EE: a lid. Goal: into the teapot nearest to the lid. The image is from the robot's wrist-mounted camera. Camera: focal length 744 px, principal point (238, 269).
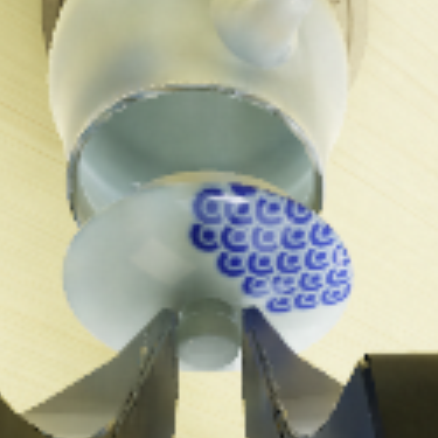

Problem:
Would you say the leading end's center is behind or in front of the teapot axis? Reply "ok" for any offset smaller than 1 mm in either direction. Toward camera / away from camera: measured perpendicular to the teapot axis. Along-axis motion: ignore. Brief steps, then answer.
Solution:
Leading end at (208, 253), teapot at (196, 198)
Gap along the axis ≈ 15.4 mm
Pushed straight in, it lands at (209, 210)
Its miss has a component of 11.0 px away from the viewer
Scale that way ≈ 3.21 px/mm
Offset = 11.0 / 3.21 = 3.4 mm
Answer: Behind

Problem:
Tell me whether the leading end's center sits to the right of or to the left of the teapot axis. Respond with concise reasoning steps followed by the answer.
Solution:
Leading end at (208, 253), teapot at (196, 198)
Gap along the axis ≈ 15.4 mm
Pushed straight in, it lands at (209, 210)
Its miss has a component of 13.2 px to the right
Scale that way ≈ 4.13 px/mm
Offset = 13.2 / 4.13 = 3.2 mm
Answer: Right

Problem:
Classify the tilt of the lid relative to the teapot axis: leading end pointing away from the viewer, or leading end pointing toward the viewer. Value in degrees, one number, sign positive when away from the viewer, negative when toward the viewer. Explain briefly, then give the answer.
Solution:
If it were straight, the lid would be seen about 43° from end-on
It's seen about 48° from end-on
Its back end leans 48 - 43 = 5° away from the viewer, so its leading end points toward the viewer
Answer: -5

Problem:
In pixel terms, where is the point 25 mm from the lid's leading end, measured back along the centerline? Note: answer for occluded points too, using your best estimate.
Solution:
(207, 342)

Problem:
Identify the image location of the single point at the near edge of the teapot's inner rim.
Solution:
(197, 91)

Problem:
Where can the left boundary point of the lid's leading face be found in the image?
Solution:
(95, 250)

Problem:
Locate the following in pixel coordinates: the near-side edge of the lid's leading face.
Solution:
(211, 167)

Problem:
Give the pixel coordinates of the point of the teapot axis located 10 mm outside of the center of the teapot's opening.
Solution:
(195, 226)

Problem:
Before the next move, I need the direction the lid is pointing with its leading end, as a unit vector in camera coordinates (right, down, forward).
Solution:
[-0.01, -0.75, 0.66]
